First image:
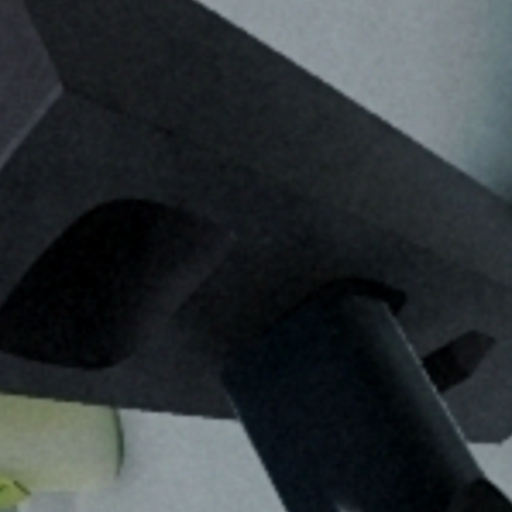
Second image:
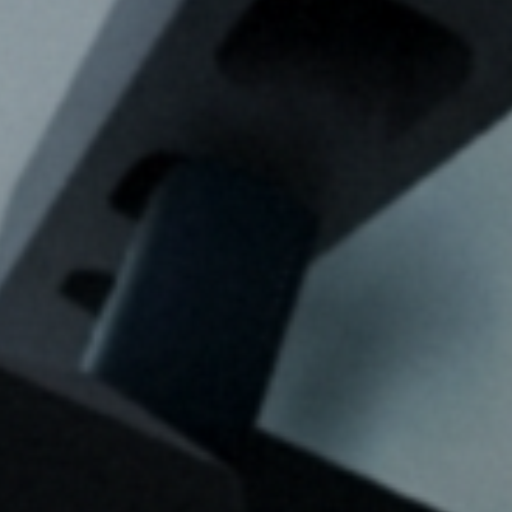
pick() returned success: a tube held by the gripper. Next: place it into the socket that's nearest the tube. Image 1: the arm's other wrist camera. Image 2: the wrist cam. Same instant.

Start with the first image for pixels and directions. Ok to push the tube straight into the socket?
Not yet. Tilt the tube's back end 3° to the right and 7° nearer to the camera, pivoting on its leading end. Shift the tube 1.9 mm to the right and 9.1 mm further from the camera. Then slide it straight in.
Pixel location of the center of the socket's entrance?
[316, 340]
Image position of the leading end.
[299, 340]
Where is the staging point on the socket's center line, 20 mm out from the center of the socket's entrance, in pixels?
[389, 455]
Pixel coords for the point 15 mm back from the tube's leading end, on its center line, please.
[352, 439]
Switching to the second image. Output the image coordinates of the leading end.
[238, 205]
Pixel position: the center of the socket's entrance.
[204, 207]
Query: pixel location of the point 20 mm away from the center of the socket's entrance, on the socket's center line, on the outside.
[174, 333]
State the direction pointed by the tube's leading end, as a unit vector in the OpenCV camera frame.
[0.33, -0.84, 0.42]
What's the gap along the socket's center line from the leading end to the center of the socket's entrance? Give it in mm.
3.2 mm
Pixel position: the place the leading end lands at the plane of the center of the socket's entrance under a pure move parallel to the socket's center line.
[243, 185]
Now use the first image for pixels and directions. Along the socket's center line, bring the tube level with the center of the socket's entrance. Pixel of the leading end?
[287, 321]
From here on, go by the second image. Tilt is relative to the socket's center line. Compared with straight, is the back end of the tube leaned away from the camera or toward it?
Away from the camera
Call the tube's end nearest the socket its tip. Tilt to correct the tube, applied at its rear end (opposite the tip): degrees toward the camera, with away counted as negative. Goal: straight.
3°
